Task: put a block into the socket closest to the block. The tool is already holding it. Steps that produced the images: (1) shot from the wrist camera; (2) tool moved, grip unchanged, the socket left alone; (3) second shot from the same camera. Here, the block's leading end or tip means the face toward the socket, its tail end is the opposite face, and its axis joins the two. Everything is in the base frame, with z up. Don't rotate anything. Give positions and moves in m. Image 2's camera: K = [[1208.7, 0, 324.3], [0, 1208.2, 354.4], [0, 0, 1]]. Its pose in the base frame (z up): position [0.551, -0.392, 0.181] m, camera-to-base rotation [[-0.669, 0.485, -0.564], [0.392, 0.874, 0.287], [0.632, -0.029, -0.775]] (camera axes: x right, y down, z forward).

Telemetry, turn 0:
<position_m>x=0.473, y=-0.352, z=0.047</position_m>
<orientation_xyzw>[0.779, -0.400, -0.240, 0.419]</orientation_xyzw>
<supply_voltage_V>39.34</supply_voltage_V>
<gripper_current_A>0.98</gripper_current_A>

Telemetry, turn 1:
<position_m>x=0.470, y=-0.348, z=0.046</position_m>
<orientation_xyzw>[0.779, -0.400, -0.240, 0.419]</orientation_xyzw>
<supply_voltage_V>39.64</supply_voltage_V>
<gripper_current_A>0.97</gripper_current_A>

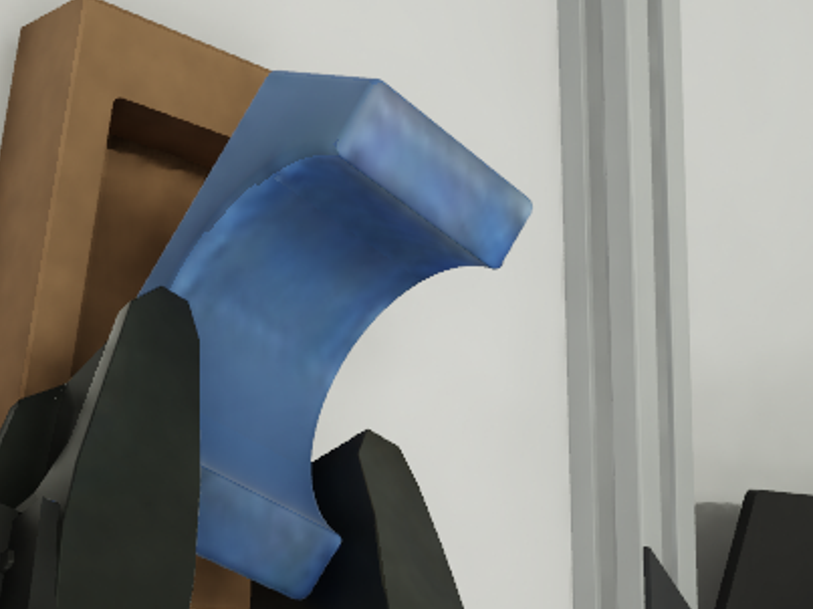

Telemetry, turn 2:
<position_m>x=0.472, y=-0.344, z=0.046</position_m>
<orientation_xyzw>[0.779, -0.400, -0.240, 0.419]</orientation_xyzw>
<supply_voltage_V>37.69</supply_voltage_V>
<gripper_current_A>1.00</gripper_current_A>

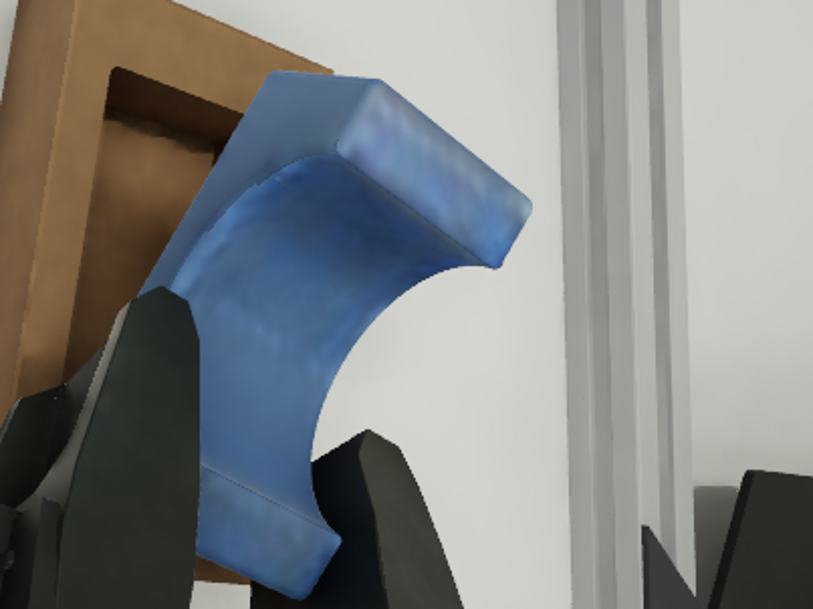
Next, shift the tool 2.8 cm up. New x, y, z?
x=0.472, y=-0.344, z=0.074
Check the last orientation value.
[0.779, -0.400, -0.240, 0.419]
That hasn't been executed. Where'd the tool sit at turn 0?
x=0.473, y=-0.352, z=0.047
